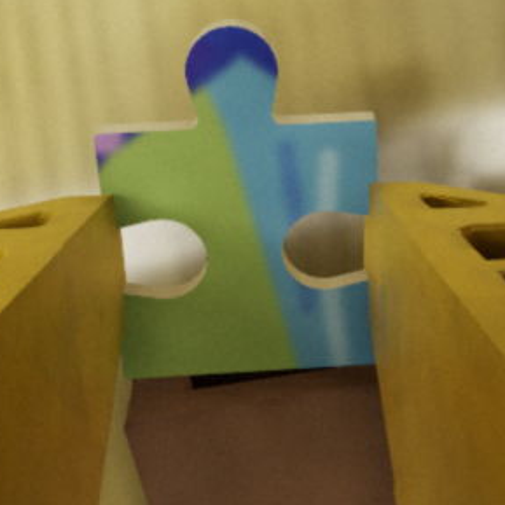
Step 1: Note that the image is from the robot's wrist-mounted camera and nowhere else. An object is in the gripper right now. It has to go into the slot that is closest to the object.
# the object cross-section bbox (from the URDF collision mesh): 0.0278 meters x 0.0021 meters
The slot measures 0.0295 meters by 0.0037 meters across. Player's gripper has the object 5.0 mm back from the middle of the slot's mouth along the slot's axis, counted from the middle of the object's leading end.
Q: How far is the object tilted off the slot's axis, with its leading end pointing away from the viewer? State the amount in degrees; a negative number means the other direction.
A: -3
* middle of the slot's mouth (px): (310, 359)
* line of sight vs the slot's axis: 48°
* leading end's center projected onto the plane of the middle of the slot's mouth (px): (261, 399)
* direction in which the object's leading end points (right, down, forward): [0.03, 0.95, 0.33]
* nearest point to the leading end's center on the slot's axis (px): (304, 326)

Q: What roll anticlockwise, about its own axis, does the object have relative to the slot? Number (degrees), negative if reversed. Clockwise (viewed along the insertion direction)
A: 0
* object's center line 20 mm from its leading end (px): (241, 204)
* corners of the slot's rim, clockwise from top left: (187, 367), (433, 329), (438, 351), (184, 391)

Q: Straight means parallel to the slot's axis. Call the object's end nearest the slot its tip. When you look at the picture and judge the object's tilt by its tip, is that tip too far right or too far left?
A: The tip is too far left.

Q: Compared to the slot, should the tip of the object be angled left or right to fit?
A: Right.
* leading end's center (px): (253, 365)

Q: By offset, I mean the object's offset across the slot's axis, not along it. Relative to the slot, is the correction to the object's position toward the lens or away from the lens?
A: Away from the lens

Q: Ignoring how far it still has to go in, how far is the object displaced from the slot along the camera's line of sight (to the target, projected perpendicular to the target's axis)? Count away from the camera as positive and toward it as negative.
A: -3.9 mm
